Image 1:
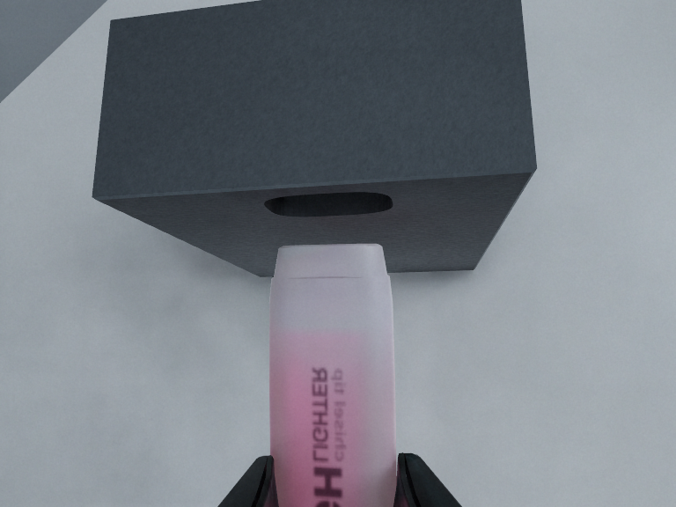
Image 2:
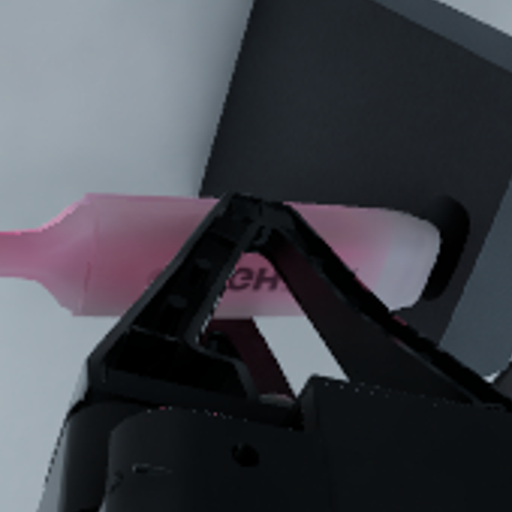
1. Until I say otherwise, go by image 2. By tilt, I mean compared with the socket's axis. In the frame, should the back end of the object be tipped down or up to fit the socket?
down
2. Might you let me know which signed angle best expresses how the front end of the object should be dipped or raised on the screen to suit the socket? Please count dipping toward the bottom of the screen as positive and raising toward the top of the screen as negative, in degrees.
-8°
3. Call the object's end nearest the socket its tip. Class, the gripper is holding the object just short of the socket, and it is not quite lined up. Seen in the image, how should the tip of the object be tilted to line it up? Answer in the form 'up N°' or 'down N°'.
up 8°
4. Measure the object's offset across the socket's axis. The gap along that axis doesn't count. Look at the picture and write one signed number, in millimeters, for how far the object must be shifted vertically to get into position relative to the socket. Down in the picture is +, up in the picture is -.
-3.0 mm
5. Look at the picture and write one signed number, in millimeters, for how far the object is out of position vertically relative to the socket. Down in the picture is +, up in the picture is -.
+3.0 mm
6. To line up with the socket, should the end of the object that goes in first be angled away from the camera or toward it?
away
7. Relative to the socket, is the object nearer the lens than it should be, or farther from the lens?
Nearer
